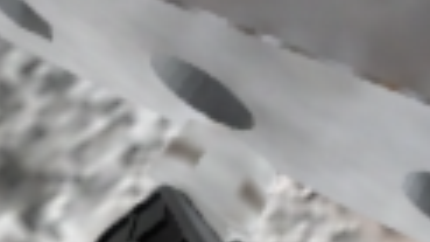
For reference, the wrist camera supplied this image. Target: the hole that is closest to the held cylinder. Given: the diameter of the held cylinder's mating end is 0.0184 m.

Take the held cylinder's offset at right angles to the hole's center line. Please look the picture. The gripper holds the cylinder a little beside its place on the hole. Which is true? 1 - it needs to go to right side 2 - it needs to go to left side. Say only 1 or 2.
2

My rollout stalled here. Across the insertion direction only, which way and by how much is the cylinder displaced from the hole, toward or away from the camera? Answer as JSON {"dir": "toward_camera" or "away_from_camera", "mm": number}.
{"dir": "toward_camera", "mm": 3}

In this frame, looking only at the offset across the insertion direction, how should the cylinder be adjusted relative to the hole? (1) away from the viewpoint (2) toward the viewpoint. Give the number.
1

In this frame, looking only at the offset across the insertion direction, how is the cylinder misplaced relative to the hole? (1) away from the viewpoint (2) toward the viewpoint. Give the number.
2
